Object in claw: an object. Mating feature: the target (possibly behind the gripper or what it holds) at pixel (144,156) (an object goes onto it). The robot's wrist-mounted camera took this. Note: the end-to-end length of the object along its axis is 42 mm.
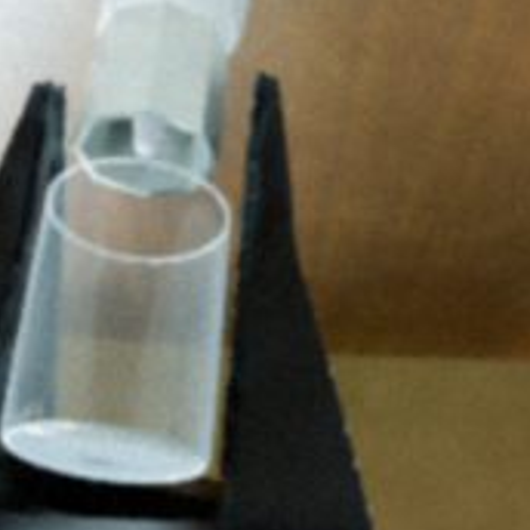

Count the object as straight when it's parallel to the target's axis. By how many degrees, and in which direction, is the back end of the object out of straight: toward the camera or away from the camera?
3°, toward the camera
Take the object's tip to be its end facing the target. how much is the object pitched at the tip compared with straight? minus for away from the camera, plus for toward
-3°
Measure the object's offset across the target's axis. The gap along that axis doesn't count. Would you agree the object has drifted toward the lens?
No
